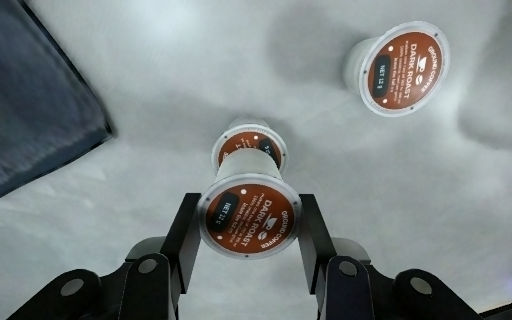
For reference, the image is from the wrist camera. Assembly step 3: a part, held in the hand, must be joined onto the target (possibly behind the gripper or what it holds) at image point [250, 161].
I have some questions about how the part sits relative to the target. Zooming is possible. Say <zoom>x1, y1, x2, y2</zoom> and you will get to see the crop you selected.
<zoom>140, 70, 320, 250</zoom>
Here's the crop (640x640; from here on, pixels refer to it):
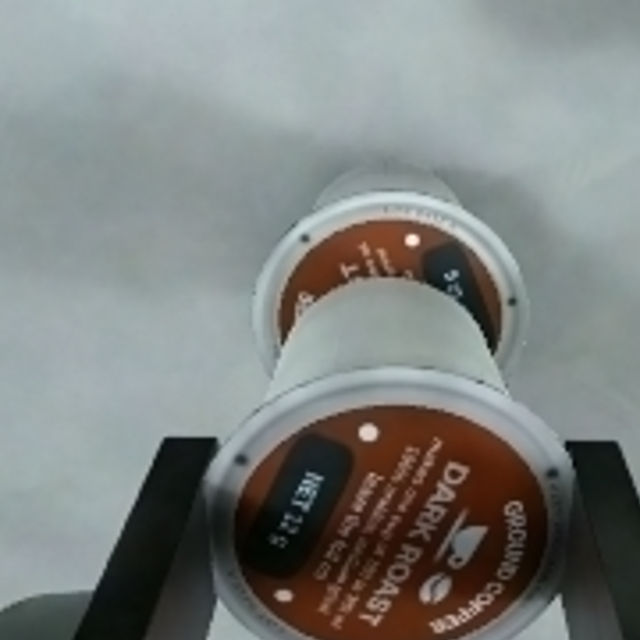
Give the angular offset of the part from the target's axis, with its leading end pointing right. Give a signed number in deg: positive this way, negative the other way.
0
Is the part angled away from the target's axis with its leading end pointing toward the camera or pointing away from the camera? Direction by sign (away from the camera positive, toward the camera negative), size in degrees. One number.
0
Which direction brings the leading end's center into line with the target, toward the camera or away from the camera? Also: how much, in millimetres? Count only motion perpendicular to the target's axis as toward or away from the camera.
toward, 6 mm
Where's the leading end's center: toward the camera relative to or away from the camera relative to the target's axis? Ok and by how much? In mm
away, 6 mm
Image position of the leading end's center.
(385, 370)
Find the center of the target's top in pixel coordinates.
(391, 327)
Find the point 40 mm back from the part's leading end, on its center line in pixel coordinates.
(391, 514)
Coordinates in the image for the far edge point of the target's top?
(394, 428)
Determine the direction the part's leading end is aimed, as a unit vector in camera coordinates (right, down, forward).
[-0.05, -0.43, 0.90]
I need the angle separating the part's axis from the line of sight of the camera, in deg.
29°
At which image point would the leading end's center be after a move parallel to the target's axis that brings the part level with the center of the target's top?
(385, 356)
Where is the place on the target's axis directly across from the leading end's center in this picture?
(391, 340)
